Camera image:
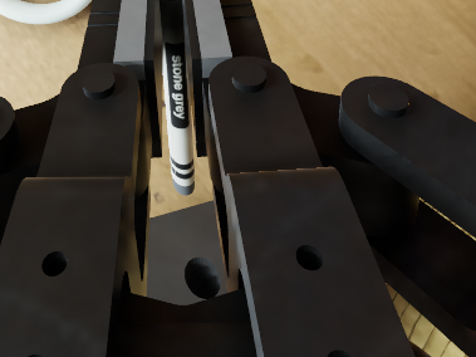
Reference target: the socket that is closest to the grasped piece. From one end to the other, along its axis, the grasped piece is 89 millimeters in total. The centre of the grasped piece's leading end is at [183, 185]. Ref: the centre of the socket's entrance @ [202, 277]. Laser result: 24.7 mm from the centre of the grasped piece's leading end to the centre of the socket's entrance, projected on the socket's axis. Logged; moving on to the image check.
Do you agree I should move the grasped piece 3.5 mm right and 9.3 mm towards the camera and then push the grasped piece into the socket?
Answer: No. Tilt the grasped piece's rear end 6° away from the camera, pivoting on its leading end. Then make that move, and push it straight in.
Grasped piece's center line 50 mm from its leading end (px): [173, 47]
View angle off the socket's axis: 35°
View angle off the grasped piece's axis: 36°
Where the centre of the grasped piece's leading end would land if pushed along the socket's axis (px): [188, 247]
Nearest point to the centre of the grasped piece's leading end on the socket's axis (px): [198, 213]
